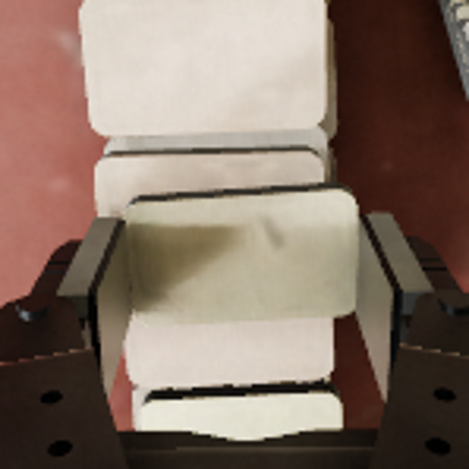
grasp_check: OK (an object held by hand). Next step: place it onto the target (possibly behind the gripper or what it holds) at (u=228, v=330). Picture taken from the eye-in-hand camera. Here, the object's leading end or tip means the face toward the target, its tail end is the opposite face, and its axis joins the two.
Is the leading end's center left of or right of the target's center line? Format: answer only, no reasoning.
right
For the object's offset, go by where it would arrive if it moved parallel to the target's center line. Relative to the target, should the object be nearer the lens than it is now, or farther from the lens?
Farther
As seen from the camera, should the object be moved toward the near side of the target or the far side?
far
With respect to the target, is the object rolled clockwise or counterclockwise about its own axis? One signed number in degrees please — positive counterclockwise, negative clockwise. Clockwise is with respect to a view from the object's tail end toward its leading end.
0.0
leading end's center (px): (242, 250)
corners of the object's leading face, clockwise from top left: (123, 195), (353, 180), (356, 303), (138, 316)
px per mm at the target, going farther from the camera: 3.9
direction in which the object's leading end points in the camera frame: [0.02, -0.31, 0.95]
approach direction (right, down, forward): [0.02, -0.29, 0.96]
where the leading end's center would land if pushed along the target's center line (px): (242, 240)
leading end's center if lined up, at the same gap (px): (228, 342)
